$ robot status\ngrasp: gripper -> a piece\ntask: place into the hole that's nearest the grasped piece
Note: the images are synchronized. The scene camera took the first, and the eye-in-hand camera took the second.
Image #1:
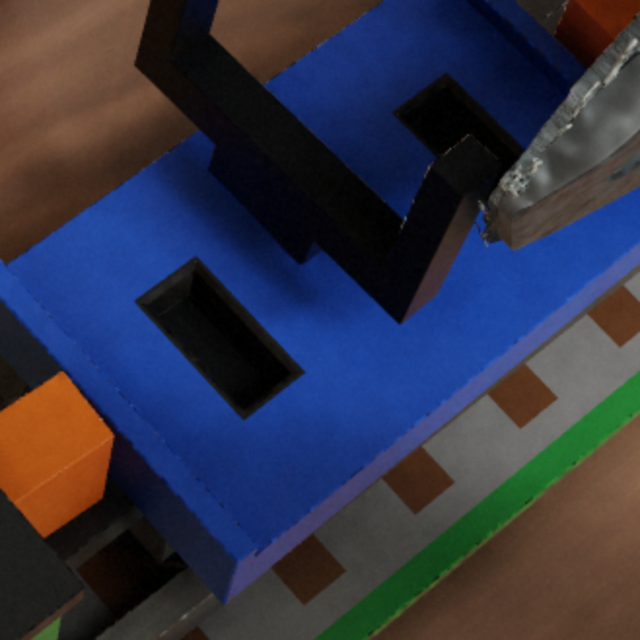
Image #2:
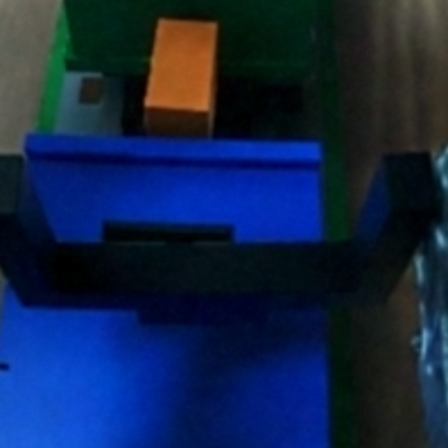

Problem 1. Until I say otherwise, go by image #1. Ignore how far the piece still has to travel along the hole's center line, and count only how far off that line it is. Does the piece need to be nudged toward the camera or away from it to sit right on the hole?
Toward it

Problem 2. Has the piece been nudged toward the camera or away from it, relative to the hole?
Away from it

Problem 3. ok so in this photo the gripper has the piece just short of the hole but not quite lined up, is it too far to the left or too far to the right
too far to the right

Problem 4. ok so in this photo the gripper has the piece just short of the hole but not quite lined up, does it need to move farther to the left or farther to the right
farther to the left

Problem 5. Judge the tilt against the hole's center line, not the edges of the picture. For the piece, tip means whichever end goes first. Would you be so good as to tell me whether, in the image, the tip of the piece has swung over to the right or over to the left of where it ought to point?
It has swung 3° over to the left.

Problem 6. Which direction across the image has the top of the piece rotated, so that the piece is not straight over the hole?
Right

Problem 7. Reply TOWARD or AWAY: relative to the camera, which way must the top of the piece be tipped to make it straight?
TOWARD

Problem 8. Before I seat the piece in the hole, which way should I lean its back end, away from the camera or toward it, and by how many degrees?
Toward the camera, by 3 degrees.
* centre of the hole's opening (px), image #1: (219, 336)
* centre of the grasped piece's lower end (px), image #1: (270, 210)
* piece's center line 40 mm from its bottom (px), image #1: (329, 52)
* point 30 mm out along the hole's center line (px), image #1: (244, 238)
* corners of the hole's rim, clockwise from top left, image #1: (144, 302), (195, 264), (294, 371), (244, 410)
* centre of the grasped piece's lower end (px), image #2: (204, 305)
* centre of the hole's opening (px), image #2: (166, 252)
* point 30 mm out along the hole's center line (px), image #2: (159, 162)
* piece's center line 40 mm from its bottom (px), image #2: (202, 196)
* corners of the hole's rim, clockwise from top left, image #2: (107, 225), (228, 230), (227, 279), (102, 273)
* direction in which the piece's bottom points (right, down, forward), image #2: [0.02, 0.62, 0.79]
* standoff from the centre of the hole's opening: 10.8 mm
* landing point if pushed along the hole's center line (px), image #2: (203, 330)
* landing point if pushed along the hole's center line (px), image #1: (261, 246)

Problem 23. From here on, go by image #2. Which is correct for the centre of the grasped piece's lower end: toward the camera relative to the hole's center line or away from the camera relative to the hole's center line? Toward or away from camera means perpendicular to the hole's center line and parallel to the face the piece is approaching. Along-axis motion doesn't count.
toward

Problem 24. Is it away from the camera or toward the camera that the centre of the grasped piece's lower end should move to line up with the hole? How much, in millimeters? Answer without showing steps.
away, 15.1 mm
